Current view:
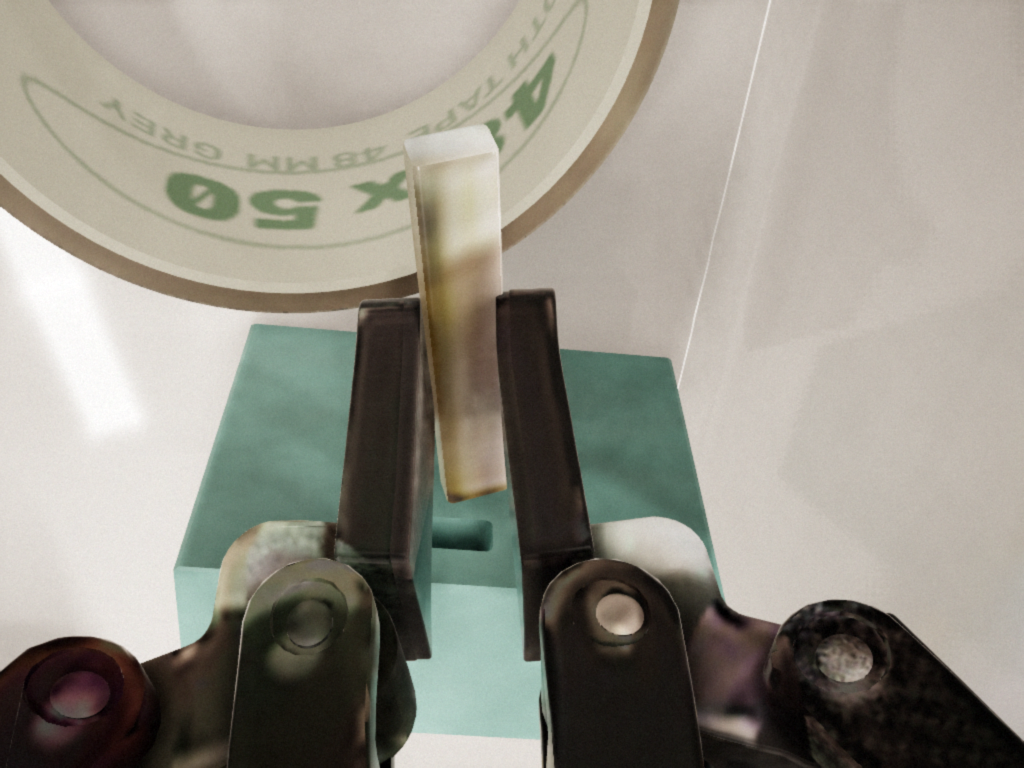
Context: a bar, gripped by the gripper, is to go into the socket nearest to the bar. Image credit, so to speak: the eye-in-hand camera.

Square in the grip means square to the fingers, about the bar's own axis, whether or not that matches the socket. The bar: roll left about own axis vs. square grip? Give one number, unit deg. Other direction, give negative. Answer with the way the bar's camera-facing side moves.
-15

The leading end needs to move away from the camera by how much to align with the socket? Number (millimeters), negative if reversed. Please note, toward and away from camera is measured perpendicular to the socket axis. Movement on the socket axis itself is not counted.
-3

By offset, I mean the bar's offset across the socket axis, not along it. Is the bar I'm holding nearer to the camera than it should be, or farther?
It's farther than it should be.

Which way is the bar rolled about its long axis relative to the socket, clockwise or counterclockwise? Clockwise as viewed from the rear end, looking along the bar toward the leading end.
Counterclockwise

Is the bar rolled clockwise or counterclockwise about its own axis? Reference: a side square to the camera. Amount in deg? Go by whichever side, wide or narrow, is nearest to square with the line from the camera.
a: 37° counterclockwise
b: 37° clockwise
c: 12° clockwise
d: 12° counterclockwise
d

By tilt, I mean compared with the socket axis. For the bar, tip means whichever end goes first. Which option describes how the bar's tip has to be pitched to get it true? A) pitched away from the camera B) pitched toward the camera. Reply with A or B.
B

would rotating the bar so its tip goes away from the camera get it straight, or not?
no

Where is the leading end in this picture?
(474, 484)

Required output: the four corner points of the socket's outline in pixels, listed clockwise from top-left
(420, 515), (492, 520), (492, 551), (418, 546)

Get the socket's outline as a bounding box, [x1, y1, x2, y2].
[418, 515, 492, 551]

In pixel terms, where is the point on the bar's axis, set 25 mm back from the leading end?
(466, 368)

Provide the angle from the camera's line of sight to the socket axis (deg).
46

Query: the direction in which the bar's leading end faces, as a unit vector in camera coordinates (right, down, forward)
[0.02, 0.64, 0.77]

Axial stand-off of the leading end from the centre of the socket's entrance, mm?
7 mm

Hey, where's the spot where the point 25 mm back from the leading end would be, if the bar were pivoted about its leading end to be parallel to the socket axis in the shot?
(492, 336)

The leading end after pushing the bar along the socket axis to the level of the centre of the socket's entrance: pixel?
(470, 519)
